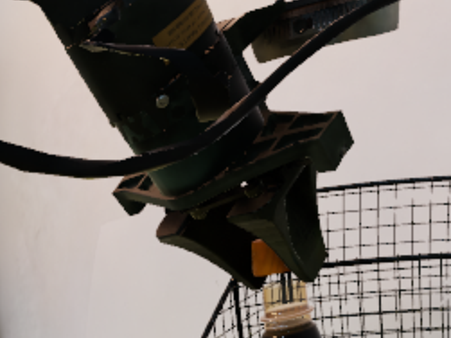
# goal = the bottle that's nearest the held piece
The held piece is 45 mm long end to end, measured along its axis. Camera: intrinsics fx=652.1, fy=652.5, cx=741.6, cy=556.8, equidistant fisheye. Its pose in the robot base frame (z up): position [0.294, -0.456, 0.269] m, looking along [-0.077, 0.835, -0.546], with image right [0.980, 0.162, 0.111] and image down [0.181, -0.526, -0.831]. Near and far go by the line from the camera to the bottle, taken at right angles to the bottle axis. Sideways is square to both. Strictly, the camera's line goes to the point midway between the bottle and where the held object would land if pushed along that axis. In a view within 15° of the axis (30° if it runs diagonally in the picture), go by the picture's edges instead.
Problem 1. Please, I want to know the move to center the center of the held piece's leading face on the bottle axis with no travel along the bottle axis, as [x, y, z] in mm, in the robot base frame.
[-0.4, 1.9, 0.0]

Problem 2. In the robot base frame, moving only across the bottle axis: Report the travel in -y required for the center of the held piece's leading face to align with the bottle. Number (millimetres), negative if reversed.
-1.9

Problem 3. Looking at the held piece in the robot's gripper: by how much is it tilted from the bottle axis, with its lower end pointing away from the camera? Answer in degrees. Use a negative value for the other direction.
1

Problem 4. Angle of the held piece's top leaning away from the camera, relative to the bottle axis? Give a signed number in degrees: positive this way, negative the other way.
-1

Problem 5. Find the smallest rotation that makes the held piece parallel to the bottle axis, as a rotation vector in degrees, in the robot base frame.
[-1, 0, 0]

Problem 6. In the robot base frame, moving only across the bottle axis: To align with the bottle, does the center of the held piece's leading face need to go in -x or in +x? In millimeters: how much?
-x, 0.4 mm

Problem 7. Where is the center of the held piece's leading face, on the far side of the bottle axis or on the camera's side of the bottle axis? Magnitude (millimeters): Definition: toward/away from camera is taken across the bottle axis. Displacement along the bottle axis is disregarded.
Unclear from this view: probably between 10.0 mm to the camera's side and 15.0 mm to the far side. I'd look again from closer, or from another side.

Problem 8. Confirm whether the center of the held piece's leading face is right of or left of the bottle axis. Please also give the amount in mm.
Left, 1.2 mm
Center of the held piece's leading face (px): (280, 269)
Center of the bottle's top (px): (286, 307)
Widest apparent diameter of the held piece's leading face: 56 px
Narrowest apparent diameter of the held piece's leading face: 7 px
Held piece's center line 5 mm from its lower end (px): (279, 260)
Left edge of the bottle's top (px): (263, 312)
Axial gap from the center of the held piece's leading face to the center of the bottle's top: 22.0 mm
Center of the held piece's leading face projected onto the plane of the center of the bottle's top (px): (284, 308)
